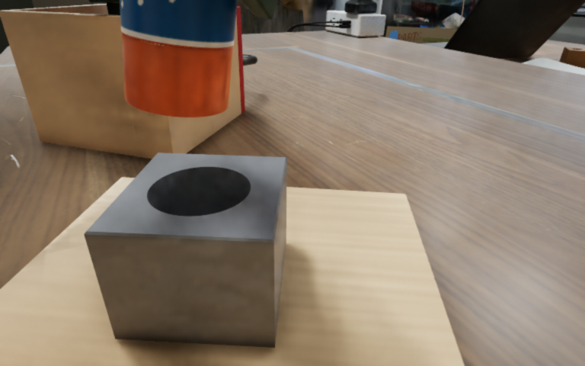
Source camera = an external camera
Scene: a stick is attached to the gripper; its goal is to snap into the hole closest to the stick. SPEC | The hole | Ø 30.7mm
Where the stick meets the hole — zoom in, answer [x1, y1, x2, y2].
[0, 0, 290, 290]
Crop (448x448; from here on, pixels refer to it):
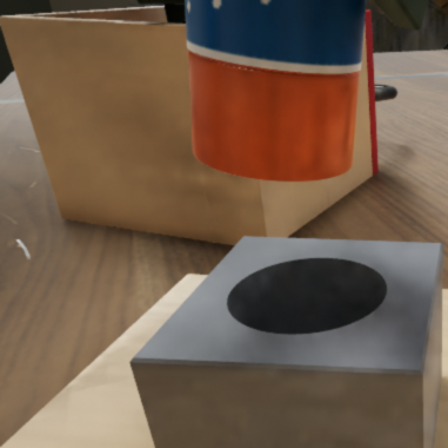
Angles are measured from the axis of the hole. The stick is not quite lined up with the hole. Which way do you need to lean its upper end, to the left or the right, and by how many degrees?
To the left, 8°
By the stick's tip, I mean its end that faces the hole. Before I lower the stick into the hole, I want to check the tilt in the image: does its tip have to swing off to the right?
Yes
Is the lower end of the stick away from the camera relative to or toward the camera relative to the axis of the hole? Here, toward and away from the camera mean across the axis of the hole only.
away
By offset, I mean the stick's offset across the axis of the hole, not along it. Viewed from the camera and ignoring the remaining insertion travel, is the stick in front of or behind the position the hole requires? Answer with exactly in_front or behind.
behind
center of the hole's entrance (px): (309, 291)
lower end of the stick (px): (275, 157)
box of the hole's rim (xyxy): [227, 258, 386, 334]
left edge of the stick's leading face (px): (193, 151)
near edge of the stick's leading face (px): (277, 182)
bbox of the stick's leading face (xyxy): [192, 136, 352, 182]
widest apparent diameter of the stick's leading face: 160 px
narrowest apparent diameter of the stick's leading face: 44 px
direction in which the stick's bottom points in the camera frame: [-0.15, 0.88, 0.44]
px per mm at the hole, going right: 5.2
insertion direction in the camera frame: [-0.02, 0.88, 0.47]
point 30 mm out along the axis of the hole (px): (291, 139)
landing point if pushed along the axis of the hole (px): (292, 286)
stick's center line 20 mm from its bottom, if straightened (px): (260, 36)
